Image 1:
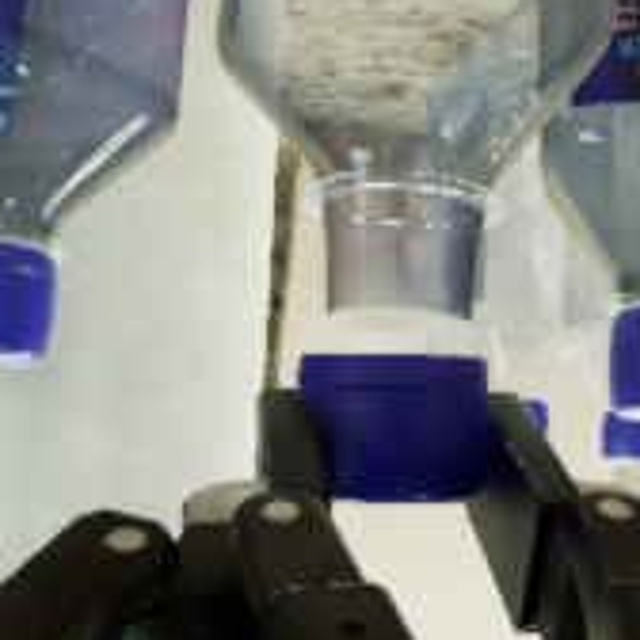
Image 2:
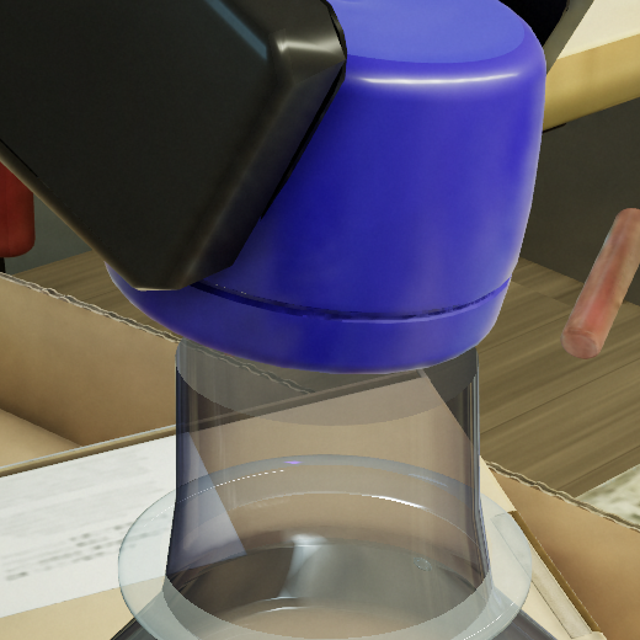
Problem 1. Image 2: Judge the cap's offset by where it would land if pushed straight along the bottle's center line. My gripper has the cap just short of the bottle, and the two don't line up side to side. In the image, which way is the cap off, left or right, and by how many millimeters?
Left, 2 mm
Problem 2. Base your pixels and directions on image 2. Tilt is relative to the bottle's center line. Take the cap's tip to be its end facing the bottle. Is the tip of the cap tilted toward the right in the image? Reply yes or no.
no
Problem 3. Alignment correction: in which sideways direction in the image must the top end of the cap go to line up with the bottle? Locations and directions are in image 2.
Left
